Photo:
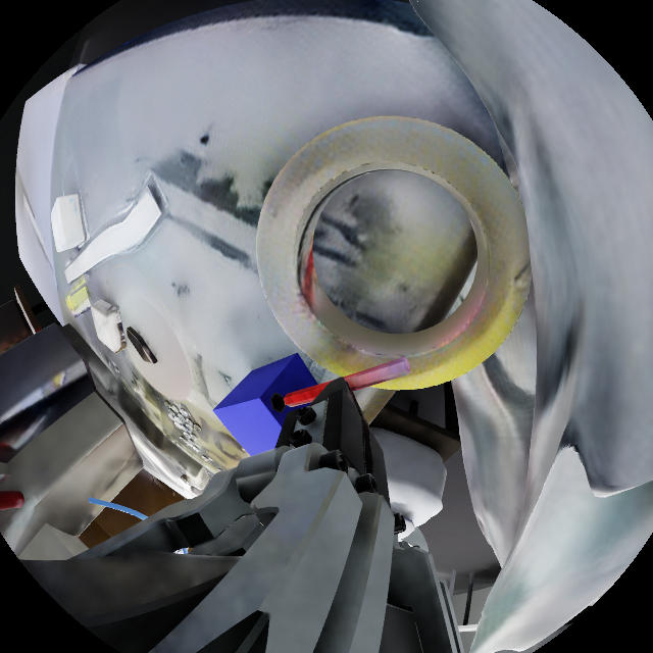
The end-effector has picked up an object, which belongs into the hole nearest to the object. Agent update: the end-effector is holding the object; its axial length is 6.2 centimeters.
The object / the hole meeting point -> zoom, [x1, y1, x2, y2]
[250, 340, 360, 450]
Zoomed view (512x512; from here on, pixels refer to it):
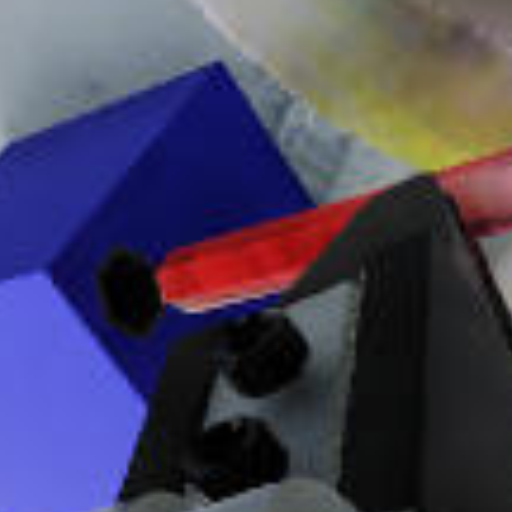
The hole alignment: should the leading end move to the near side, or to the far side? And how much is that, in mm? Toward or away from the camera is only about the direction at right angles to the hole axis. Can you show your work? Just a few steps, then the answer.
Leading end at (176,282), hole at (131,292)
Gap along the axis ≈ 4.5 mm
Pushed straight in, it lands at (146,290)
Its miss has a component of 15.4 px to the far side
Scale that way ≈ 6.34 px/mm
Offset = 15.4 / 6.34 = 2.4 mm
Final answer: near side, 2.4 mm
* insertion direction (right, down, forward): [-0.80, 0.35, 0.48]
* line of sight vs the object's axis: 48 degrees
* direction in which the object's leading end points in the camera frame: [-0.80, 0.35, 0.48]
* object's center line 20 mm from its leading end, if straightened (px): (324,243)
